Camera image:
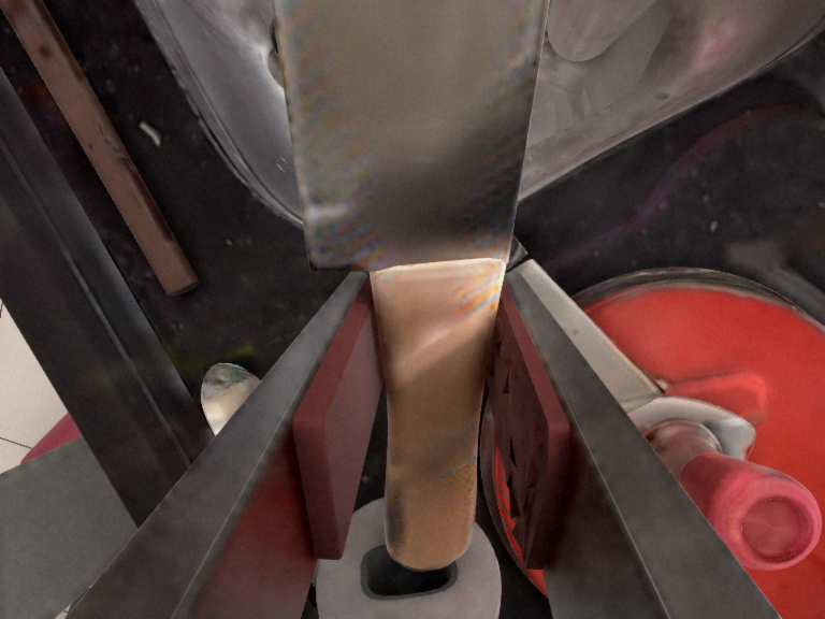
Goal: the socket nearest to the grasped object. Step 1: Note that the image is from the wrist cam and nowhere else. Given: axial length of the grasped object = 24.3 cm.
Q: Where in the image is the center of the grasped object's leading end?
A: [427, 549]
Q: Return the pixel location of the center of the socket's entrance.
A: [408, 567]
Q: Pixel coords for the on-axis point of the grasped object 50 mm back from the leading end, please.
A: [429, 469]
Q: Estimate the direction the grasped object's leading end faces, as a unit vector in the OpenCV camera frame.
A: [0.02, 0.79, 0.61]
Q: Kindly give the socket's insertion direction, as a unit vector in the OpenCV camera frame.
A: [0.01, 0.92, 0.39]
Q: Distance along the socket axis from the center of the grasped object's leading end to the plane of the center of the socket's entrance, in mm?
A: 6 mm
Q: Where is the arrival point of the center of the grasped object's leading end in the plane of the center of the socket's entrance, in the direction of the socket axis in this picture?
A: [427, 560]
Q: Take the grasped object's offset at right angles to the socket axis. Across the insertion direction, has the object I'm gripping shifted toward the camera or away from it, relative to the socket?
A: It has shifted away from the camera.
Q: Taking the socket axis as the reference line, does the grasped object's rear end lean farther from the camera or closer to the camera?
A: closer
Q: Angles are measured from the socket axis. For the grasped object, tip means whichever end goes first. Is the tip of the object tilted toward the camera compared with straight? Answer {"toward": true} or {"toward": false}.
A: {"toward": false}
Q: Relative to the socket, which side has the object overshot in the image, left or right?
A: Right
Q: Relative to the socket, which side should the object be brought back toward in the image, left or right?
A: Left
